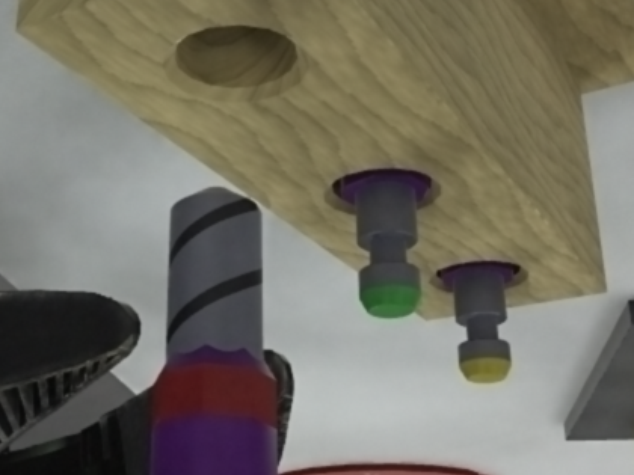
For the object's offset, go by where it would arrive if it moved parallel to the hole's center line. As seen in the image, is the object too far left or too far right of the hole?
Too far left
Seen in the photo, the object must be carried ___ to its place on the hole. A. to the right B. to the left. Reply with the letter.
A
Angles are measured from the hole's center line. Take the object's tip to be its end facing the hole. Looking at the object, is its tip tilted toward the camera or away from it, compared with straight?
away
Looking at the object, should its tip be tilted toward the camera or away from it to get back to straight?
toward
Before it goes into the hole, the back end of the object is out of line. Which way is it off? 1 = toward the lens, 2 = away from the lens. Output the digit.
1
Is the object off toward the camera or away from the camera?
away from the camera
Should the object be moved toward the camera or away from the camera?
toward the camera
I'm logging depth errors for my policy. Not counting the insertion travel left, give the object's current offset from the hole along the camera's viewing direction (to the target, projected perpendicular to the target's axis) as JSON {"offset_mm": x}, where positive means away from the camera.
{"offset_mm": 3.9}
